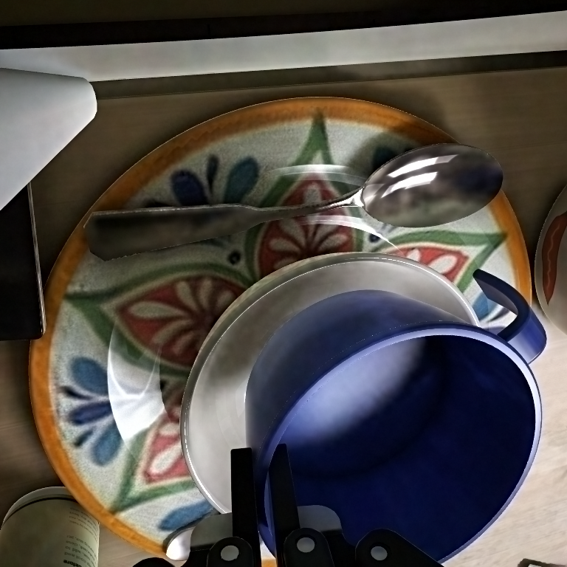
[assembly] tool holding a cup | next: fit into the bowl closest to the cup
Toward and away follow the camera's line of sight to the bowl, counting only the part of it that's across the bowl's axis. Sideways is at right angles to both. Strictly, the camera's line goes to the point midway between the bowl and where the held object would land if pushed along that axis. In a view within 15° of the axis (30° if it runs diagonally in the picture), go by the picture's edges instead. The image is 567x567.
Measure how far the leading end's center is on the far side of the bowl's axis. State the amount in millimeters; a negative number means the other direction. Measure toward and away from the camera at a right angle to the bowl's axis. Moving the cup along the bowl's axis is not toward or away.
-9.3
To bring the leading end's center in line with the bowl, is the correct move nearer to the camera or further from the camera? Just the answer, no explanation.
Further
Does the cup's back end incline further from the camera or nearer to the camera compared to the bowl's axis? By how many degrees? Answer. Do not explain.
0°
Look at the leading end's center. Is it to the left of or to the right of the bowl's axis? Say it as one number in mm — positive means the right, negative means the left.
7.6
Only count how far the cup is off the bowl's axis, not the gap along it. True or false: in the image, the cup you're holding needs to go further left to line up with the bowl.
True
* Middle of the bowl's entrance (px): [344, 410]
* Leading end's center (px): [350, 389]
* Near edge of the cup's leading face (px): [296, 312]
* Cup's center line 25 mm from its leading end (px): [375, 424]
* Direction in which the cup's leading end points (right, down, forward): [-0.27, -0.36, 0.89]
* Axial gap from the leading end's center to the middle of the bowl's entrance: 2.7 mm
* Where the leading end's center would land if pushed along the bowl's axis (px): [348, 386]
